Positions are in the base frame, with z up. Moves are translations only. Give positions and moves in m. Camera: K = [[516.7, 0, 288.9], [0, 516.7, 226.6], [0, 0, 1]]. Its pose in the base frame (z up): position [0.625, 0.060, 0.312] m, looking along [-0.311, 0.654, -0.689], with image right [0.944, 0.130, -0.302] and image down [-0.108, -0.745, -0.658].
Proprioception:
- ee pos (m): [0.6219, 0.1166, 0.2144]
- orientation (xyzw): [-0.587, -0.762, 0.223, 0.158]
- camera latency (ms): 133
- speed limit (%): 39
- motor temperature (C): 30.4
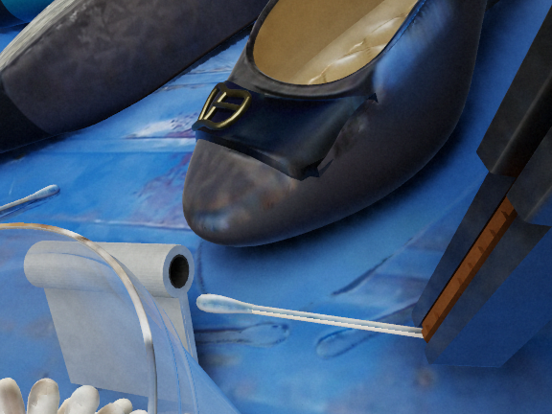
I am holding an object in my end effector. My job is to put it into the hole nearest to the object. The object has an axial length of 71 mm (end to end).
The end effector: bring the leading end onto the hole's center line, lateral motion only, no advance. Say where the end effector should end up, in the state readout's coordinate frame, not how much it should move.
[0.6224, 0.1196, 0.2226]
